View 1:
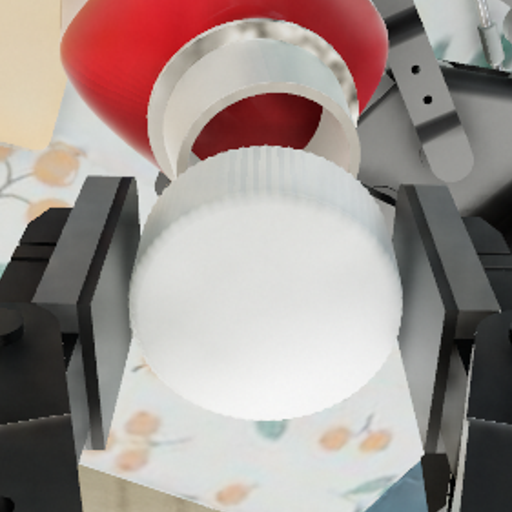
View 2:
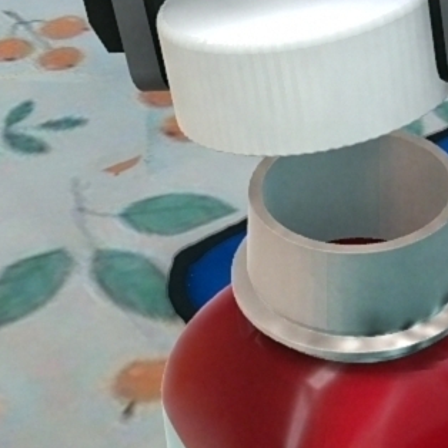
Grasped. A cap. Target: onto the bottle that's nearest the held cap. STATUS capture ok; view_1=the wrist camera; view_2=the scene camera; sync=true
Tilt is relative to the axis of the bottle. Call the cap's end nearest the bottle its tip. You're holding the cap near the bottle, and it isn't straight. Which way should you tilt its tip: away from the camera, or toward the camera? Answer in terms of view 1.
toward
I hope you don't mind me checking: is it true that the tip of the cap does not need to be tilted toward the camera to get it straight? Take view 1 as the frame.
No
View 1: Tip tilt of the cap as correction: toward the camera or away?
As correction, the tip should be tilted 10.4° toward the camera.
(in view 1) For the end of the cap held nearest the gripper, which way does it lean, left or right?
left
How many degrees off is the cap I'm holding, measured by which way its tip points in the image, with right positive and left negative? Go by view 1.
8.0°
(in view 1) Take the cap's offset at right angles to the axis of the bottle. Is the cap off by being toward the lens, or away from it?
Away from the lens, 3.9 mm.
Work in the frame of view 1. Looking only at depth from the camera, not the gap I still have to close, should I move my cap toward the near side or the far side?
Toward the near side.
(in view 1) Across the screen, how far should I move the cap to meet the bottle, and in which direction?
5.3 mm to the right
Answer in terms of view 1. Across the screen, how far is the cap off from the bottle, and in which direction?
5.3 mm to the left
